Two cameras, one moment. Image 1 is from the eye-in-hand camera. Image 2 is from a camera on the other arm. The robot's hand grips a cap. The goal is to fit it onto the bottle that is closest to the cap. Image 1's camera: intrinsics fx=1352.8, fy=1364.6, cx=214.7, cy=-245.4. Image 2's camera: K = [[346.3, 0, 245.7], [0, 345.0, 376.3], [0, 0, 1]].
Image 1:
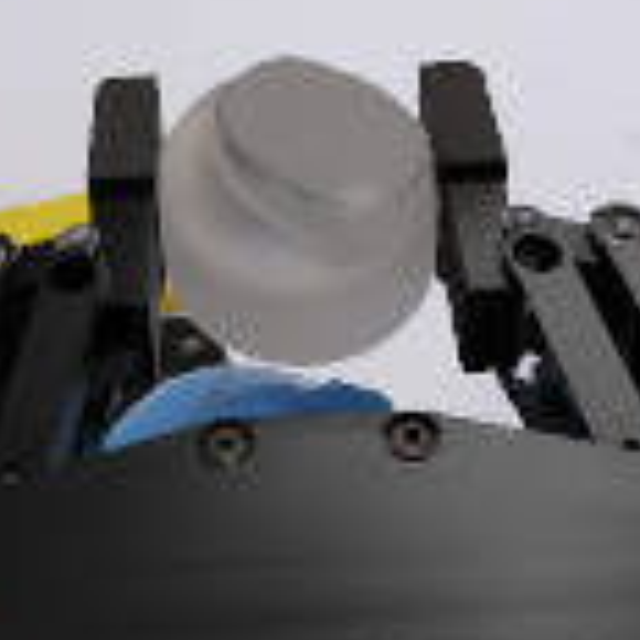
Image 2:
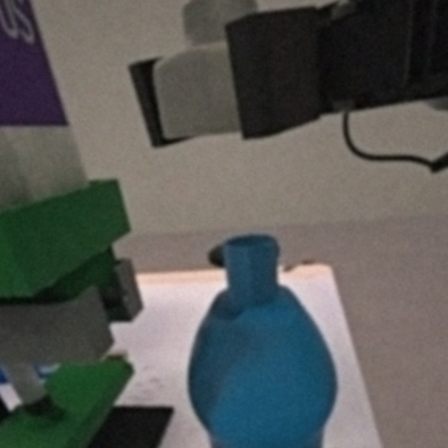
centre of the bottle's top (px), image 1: [342, 444]
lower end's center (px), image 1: [299, 242]
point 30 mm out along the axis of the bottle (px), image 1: [340, 297]
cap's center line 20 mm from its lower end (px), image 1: [294, 130]
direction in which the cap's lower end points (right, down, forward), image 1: [0.06, 0.84, 0.55]
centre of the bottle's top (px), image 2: [249, 240]
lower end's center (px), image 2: [229, 132]
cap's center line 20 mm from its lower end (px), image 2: [220, 25]
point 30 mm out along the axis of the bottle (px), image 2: [241, 129]
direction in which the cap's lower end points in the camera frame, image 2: [0.08, 0.82, 0.57]
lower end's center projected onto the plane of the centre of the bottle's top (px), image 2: [239, 248]
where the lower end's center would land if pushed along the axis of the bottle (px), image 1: [304, 386]
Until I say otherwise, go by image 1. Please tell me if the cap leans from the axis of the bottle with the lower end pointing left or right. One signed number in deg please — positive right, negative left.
0
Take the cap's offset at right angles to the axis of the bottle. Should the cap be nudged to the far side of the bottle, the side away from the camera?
No
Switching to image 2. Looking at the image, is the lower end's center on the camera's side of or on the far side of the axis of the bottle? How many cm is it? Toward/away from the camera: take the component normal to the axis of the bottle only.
camera's side, 0.87 cm
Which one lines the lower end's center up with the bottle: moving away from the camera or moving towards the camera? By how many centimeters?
away, 0.87 cm
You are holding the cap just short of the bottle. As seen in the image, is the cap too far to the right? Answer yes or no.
No
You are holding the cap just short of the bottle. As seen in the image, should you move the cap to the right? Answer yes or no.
Yes
